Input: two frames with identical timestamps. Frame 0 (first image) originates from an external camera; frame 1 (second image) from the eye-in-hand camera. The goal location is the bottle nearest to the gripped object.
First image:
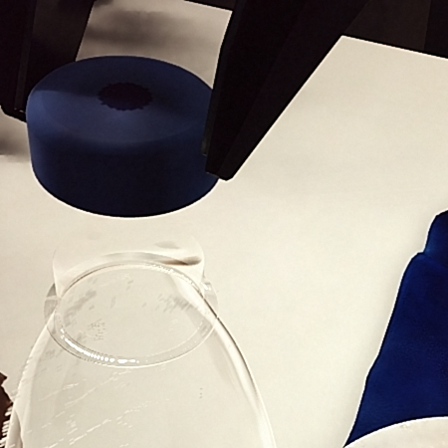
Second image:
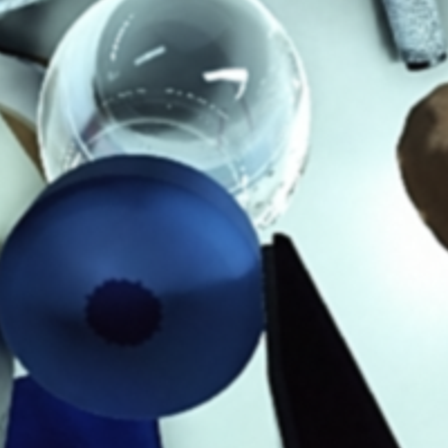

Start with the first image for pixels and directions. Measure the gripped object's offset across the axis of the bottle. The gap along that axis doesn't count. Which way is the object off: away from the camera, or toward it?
away

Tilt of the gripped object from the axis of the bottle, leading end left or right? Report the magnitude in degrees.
0.9° left

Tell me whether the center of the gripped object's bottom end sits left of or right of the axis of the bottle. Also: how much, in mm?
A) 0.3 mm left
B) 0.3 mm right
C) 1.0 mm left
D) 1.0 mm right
D

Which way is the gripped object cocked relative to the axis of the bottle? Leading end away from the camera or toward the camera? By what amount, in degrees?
0.6° away

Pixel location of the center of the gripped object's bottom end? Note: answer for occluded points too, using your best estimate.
(128, 163)

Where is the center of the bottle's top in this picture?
(132, 303)

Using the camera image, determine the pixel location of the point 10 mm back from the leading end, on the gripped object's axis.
(126, 112)

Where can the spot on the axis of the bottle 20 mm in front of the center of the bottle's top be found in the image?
(126, 217)

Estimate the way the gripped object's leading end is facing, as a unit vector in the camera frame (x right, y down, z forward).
[-0.13, 0.70, 0.70]

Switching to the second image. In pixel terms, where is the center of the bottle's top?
(156, 187)

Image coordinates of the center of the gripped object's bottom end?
(138, 270)

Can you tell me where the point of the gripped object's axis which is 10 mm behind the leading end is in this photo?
(128, 304)

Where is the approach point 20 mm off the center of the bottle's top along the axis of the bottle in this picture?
(145, 230)

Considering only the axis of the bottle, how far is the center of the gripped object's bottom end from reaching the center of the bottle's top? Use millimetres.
30.2 mm

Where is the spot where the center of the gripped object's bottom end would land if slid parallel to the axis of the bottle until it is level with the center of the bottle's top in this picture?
(156, 198)

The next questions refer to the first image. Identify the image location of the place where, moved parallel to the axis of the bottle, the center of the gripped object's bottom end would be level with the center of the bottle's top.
(137, 298)

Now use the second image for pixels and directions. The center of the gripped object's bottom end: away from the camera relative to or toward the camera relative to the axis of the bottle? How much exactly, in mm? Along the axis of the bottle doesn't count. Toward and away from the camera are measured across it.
1.8 mm away

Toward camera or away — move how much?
1.8 mm toward the camera.
